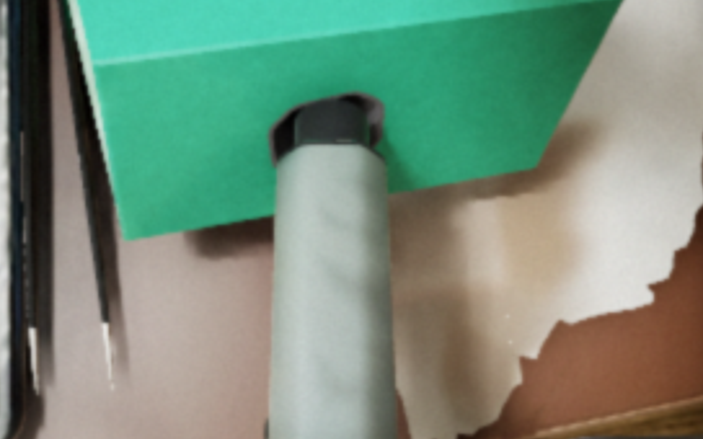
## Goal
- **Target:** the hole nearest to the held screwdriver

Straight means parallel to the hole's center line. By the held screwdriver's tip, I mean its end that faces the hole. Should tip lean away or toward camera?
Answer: toward
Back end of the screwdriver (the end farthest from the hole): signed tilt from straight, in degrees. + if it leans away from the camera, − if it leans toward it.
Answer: -9°
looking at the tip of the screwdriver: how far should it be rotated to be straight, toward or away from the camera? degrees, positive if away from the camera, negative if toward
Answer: -9°
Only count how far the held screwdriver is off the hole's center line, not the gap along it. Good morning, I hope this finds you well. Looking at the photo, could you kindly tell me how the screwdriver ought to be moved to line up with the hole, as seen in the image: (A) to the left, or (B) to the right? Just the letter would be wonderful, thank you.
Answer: A
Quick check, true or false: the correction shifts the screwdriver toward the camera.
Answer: False
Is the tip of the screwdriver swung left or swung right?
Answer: It's swung right.
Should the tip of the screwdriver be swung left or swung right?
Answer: It should be swung left.
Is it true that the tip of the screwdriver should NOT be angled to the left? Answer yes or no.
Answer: no
